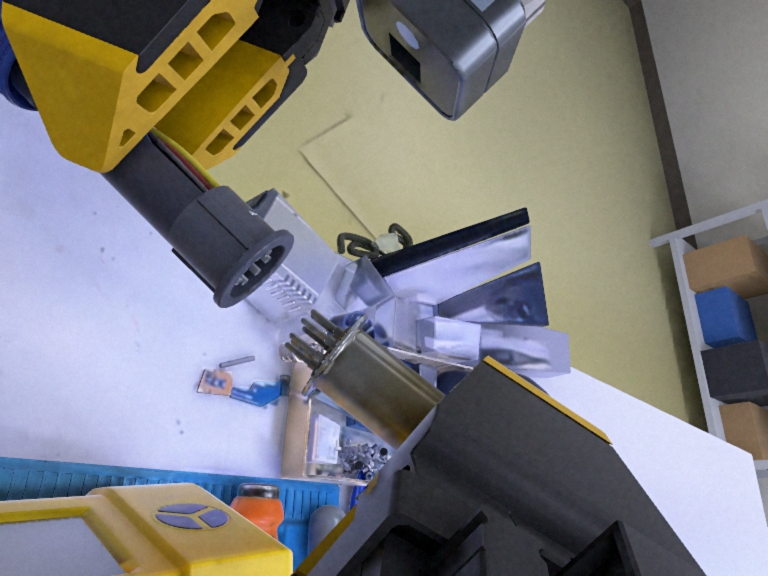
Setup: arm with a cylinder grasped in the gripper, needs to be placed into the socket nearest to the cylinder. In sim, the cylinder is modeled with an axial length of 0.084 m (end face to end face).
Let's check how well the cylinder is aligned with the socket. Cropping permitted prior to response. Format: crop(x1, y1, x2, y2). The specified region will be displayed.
crop(120, 200, 460, 540)
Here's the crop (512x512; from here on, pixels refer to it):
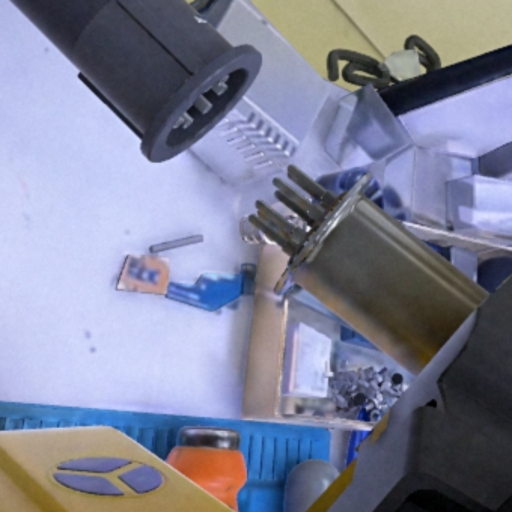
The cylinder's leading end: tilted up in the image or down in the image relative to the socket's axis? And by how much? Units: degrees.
6° down
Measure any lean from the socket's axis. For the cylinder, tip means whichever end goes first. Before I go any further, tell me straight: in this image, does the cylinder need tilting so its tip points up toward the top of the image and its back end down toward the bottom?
Yes
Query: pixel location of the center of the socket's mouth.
(207, 108)
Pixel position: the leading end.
(270, 191)
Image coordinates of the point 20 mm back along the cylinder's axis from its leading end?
(352, 255)
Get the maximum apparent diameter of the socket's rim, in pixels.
110
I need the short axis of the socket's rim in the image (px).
27
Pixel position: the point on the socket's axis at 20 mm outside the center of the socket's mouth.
(280, 180)
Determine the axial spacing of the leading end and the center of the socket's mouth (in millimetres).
20.4
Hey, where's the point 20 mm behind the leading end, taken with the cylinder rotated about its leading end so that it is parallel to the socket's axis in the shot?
(344, 264)
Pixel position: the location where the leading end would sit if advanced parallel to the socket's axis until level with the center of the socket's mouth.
(195, 117)
